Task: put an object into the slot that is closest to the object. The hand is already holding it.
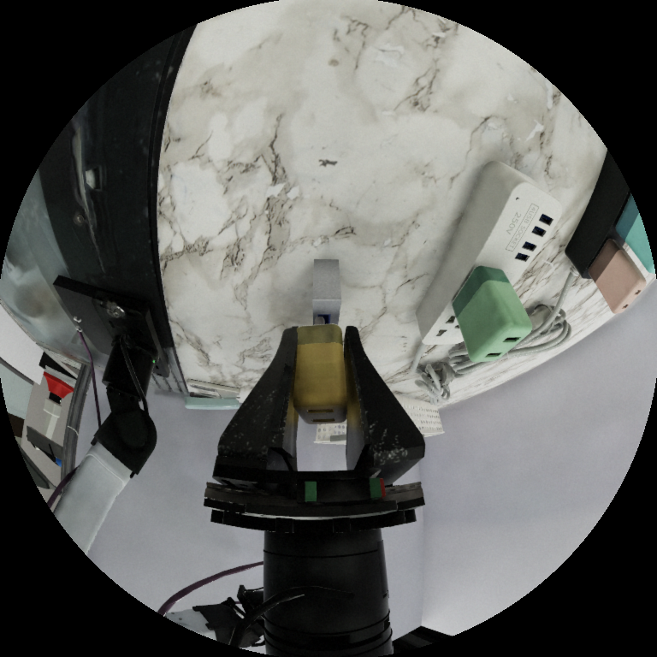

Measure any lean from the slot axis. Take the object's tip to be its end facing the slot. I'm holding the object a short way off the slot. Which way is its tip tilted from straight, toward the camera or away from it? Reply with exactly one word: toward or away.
away

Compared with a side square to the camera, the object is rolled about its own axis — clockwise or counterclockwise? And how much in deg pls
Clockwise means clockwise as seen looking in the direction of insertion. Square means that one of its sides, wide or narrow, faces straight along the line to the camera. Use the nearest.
Counterclockwise, 6 deg

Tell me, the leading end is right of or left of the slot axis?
Left

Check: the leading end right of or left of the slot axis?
Left

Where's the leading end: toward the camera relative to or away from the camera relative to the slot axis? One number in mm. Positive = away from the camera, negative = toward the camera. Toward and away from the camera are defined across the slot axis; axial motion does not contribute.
0.1

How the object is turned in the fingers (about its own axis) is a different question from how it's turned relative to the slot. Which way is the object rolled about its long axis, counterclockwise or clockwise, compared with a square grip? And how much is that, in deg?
Counterclockwise, 6 deg
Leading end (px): (320, 323)
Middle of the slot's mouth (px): (323, 321)
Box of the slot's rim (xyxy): [318, 315, 330, 328]
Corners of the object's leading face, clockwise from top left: (315, 316), (323, 316), (325, 329), (317, 330)
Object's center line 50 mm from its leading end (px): (321, 395)
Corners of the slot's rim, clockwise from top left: (318, 315), (330, 315), (329, 328), (318, 328)
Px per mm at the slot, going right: 1.5
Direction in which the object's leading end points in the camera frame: [-0.03, -0.79, 0.61]
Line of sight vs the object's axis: 51 deg
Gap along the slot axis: 1.1 mm
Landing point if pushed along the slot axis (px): (320, 321)
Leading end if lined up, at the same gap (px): (323, 323)
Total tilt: 5 deg
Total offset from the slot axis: 2.1 mm
